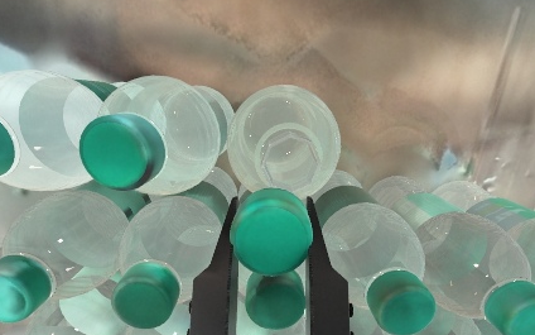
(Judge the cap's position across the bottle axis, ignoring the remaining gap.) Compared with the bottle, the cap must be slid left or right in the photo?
Right

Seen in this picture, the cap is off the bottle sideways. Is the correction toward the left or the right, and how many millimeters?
Toward the right, 8.2 mm

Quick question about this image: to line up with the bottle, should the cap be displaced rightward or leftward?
It should be displaced rightward.

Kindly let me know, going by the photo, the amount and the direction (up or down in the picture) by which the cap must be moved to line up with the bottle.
Up, 21.5 mm

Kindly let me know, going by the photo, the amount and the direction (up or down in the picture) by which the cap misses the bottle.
Down, 21.5 mm

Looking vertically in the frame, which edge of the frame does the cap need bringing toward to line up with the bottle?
The top edge

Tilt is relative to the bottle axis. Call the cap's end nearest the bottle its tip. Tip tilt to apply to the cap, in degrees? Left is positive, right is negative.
+3°
